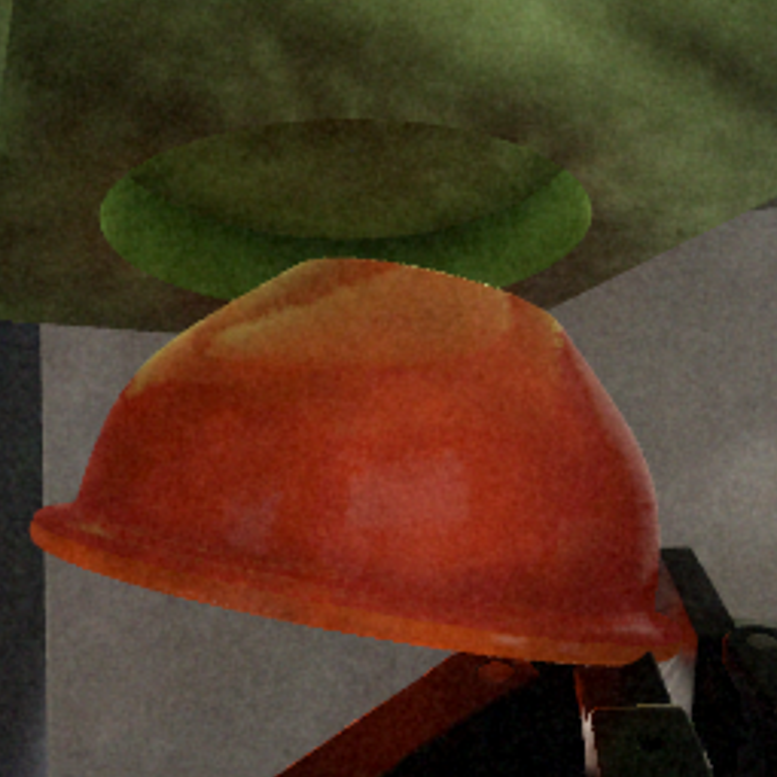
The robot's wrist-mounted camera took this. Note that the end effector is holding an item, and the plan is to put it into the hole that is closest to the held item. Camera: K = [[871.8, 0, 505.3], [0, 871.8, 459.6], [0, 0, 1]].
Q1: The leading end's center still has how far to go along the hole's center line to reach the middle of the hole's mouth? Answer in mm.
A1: 9.2 mm
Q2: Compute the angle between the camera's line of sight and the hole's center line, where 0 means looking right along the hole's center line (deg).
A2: 68
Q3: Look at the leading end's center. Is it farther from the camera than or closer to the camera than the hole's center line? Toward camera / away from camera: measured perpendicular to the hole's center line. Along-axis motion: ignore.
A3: Farther
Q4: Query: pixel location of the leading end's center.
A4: [429, 303]
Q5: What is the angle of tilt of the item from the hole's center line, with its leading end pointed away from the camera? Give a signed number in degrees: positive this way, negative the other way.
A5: -5
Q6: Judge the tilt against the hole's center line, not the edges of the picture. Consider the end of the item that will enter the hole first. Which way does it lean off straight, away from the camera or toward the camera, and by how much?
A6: Toward the camera, 5°
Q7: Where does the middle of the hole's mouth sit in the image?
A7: [357, 239]
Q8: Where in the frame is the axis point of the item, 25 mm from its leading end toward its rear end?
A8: [401, 438]
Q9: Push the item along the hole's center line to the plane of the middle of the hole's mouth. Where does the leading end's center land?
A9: [425, 255]
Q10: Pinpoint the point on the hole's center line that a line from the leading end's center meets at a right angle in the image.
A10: [360, 291]
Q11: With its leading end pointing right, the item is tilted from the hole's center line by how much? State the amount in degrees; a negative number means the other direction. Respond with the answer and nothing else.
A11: 15
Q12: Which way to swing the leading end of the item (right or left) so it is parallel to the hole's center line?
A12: Left
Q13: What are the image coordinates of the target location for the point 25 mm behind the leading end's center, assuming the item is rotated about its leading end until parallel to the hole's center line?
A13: [438, 439]
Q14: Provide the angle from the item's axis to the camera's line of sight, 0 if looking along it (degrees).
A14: 77
